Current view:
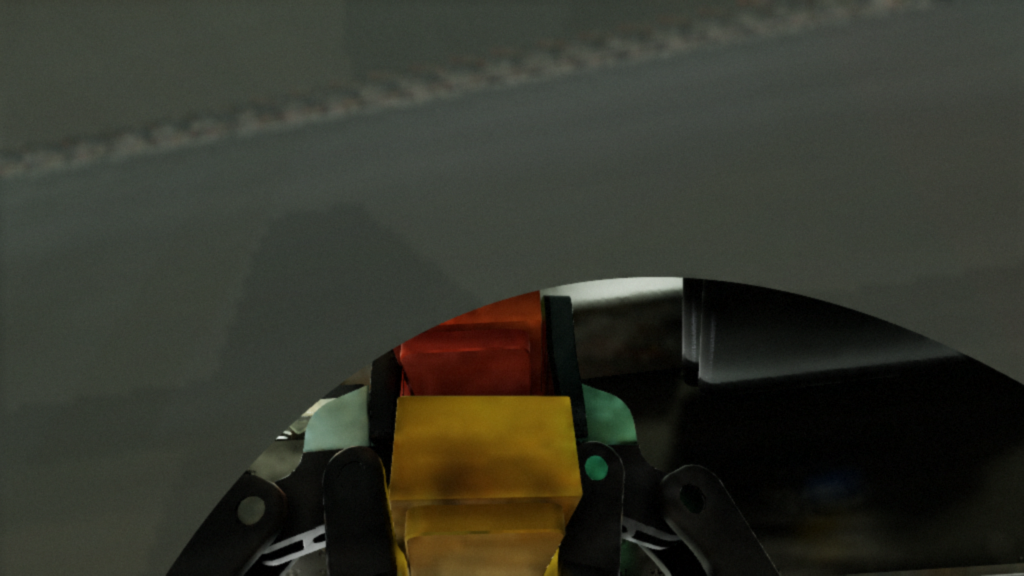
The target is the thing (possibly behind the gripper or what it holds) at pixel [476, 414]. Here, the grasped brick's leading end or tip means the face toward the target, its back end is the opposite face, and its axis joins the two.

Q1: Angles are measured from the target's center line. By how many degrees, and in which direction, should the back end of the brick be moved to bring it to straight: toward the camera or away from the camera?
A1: 2°, away from the camera

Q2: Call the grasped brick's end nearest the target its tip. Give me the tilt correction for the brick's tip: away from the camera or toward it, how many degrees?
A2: Toward the camera, 2°

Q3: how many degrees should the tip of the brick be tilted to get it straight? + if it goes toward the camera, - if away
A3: +2°

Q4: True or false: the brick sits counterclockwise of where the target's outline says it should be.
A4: False.

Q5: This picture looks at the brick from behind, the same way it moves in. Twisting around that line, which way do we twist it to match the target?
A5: Counterclockwise.
